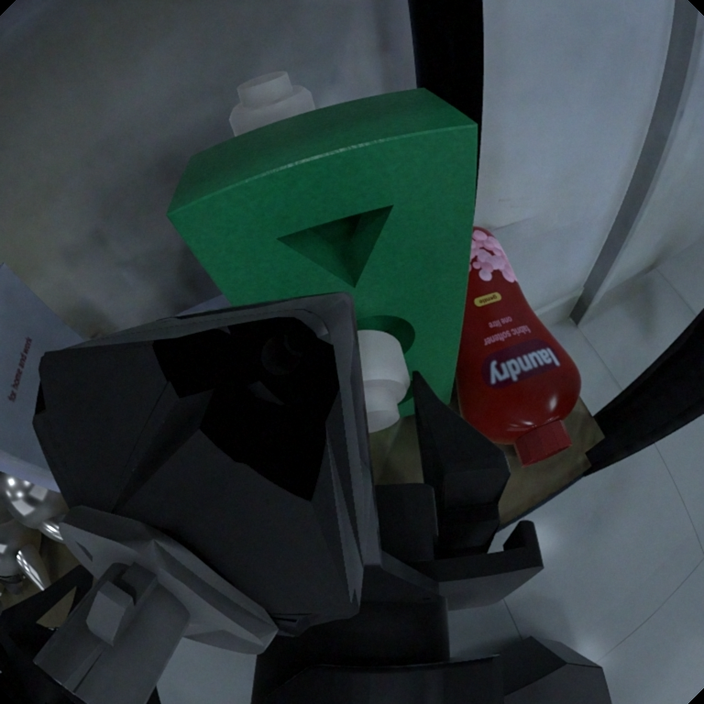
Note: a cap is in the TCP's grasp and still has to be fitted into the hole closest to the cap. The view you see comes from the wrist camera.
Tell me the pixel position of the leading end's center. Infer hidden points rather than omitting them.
[356, 359]
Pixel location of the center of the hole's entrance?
[371, 345]
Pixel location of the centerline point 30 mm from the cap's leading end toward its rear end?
[369, 416]
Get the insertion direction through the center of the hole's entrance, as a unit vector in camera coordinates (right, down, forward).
[-0.19, -0.83, 0.52]
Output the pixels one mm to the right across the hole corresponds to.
2.0
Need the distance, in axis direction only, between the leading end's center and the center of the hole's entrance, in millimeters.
6.7 mm
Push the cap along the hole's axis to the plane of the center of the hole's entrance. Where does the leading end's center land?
[353, 347]
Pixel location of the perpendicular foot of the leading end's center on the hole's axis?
[374, 357]
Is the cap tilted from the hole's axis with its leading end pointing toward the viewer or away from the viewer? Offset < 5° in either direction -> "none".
none
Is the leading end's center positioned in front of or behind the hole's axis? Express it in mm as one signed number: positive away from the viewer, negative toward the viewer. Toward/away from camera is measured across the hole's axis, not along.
-2.2
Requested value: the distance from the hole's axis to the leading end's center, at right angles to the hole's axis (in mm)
9.1 mm
